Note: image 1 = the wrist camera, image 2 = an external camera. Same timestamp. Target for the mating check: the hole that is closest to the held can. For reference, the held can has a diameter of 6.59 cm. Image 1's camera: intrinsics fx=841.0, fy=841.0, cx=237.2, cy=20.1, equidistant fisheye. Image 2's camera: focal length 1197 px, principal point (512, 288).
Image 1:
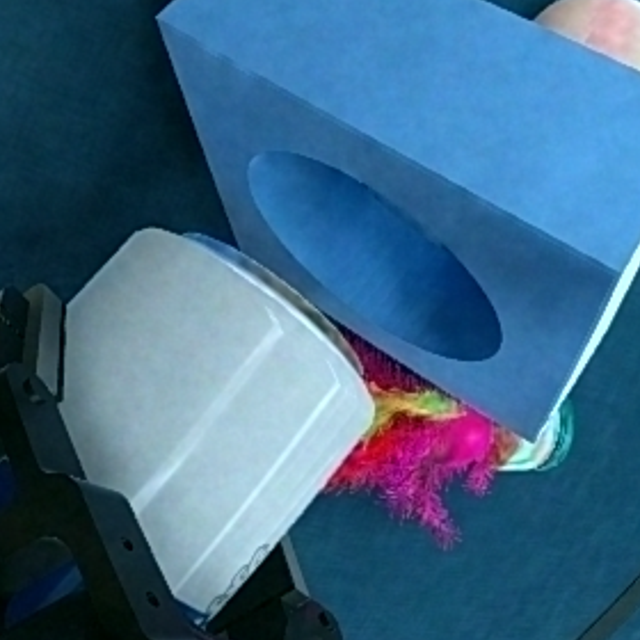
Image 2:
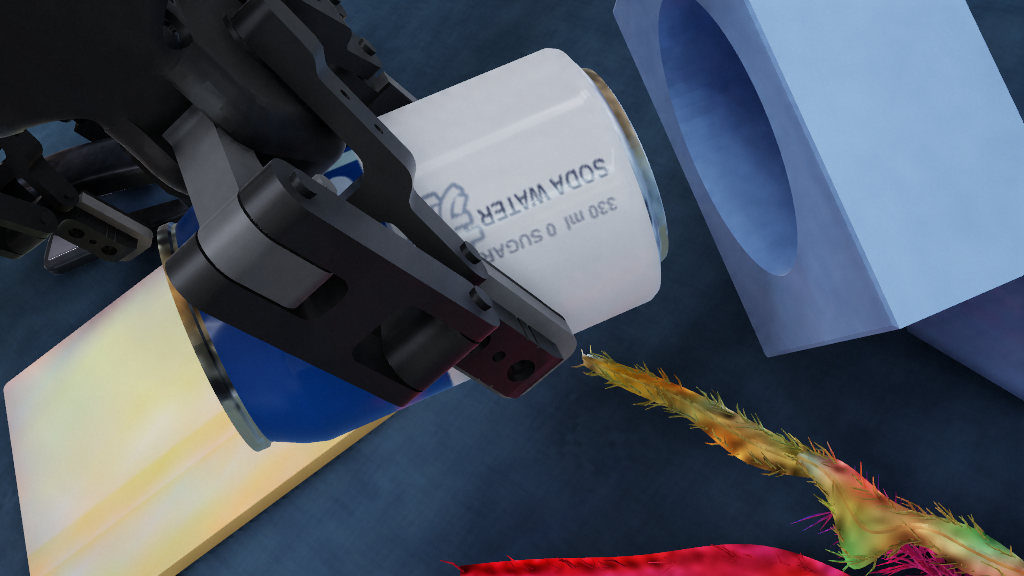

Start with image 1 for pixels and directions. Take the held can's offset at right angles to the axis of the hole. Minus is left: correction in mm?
10 mm

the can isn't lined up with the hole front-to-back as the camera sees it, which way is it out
forward, toward the camera

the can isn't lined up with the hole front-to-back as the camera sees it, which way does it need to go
back, away from the camera

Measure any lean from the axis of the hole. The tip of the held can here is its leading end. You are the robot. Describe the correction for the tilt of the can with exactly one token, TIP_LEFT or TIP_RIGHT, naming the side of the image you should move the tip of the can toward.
TIP_RIGHT
